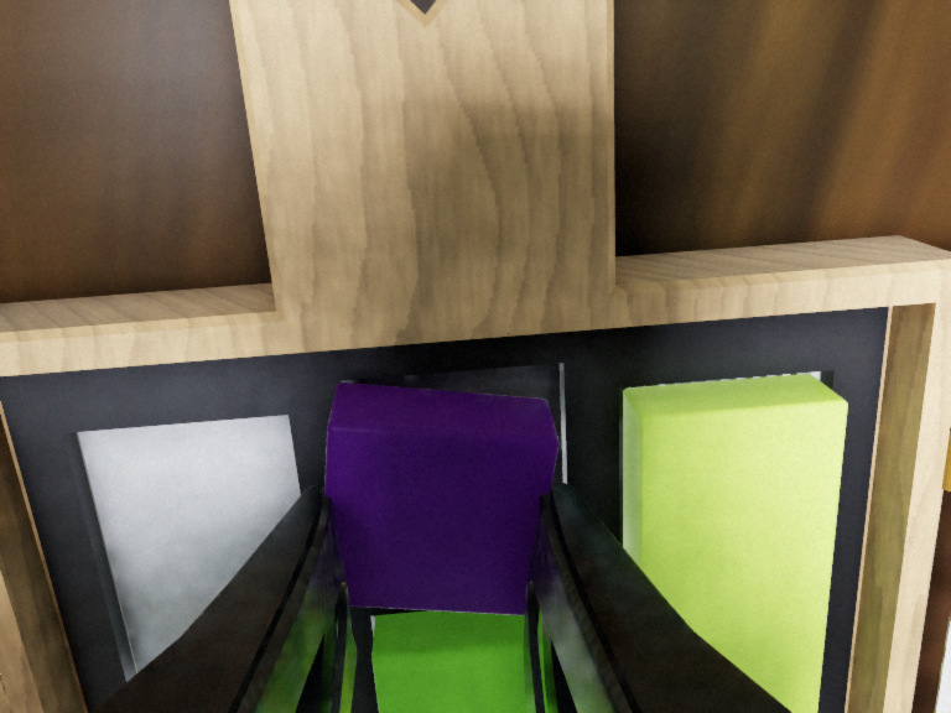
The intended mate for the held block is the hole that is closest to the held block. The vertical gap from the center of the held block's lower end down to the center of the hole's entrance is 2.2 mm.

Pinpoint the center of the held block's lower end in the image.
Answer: (434,476)
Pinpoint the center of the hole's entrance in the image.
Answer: (460,472)
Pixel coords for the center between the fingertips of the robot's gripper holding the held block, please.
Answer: (433,526)
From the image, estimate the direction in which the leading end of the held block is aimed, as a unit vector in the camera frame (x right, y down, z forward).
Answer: [-0.05, -0.43, 0.90]
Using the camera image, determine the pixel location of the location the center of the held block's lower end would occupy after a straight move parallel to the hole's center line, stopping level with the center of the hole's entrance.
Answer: (433,469)
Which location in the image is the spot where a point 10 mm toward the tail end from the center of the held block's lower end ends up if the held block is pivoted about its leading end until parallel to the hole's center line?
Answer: (434,514)
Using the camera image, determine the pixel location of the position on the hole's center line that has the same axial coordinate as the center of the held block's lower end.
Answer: (461,479)
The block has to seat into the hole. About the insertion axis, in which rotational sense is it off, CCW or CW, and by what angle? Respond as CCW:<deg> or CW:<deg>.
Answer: CW:10
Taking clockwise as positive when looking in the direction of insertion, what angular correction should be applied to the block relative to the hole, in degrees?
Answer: -10°
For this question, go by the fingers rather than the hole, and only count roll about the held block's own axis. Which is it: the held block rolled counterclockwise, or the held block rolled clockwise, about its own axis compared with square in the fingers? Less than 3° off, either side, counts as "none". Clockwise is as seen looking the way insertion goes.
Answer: clockwise
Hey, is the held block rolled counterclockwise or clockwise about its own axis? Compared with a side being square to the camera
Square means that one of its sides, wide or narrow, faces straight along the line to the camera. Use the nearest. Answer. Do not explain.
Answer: clockwise
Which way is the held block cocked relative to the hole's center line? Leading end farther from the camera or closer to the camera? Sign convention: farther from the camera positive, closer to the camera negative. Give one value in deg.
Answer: -6
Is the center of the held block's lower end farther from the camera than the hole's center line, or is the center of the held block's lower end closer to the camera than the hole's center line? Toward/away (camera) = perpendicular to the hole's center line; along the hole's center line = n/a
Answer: closer
